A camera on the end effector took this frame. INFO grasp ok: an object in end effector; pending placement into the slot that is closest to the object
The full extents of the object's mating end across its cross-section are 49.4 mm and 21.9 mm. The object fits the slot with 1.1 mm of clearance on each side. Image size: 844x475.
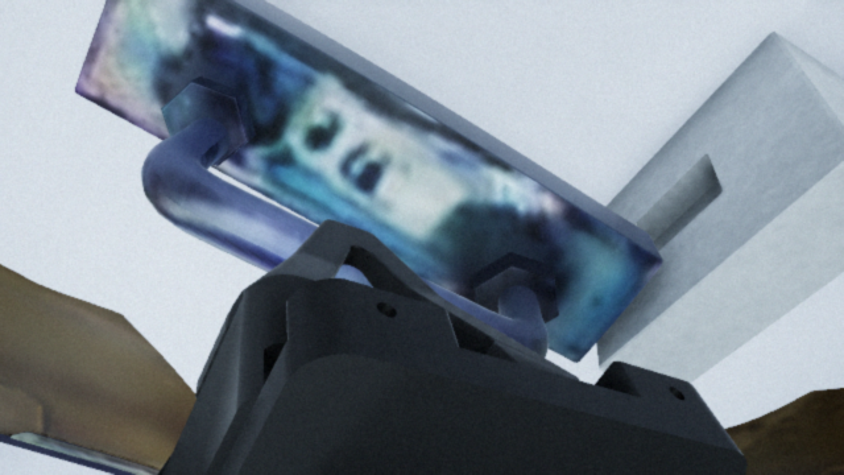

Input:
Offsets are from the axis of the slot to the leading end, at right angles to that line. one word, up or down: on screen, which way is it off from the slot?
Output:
down
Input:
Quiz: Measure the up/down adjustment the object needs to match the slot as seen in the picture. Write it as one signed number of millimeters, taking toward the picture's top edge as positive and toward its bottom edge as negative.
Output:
+32.3 mm
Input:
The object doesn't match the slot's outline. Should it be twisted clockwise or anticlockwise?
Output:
clockwise
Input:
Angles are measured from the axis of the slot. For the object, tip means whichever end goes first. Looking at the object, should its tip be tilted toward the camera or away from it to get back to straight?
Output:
away
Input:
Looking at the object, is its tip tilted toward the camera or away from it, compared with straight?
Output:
toward
